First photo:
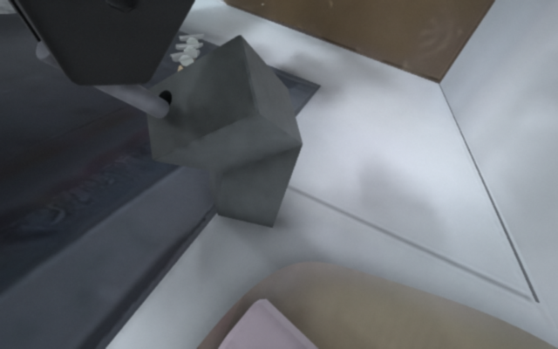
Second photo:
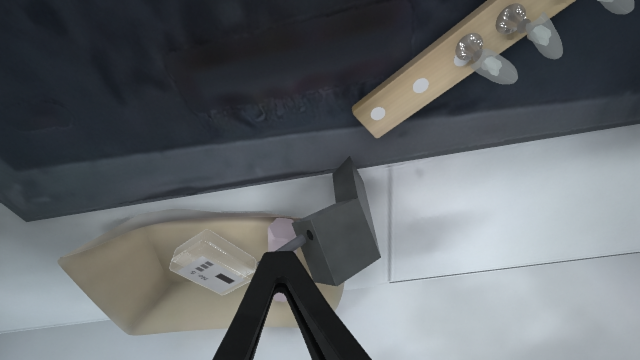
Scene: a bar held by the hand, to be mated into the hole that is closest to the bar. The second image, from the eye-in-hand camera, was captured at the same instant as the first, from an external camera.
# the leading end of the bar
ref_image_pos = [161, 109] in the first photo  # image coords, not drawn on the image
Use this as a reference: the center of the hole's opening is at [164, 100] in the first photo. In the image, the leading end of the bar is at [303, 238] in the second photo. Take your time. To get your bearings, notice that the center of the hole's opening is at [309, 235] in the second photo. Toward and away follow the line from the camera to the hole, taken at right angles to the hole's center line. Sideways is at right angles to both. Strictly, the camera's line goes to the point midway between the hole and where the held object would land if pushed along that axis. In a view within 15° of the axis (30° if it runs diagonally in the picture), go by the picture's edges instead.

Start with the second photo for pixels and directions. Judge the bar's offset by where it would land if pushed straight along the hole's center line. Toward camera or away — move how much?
4.3 mm toward the camera.

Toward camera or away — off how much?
4.3 mm away from the camera.

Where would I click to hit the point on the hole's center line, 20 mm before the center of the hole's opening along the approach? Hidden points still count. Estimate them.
[275, 252]

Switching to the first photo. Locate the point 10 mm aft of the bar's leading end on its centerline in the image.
[129, 92]

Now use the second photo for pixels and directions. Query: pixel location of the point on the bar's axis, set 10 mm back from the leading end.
[287, 248]

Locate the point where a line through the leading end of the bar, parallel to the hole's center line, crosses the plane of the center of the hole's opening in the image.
[306, 236]

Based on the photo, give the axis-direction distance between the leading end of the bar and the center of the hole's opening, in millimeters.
2.1 mm

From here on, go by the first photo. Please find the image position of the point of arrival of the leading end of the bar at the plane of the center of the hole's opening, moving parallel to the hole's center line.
[168, 112]

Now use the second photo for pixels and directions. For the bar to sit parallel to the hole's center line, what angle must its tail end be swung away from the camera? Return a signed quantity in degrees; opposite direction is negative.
1

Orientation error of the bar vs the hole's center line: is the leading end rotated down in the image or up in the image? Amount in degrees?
up, 7°

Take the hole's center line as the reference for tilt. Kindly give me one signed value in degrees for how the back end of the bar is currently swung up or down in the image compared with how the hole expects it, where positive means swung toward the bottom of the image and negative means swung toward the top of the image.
+7°

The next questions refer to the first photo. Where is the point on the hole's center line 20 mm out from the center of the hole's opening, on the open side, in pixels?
[86, 64]
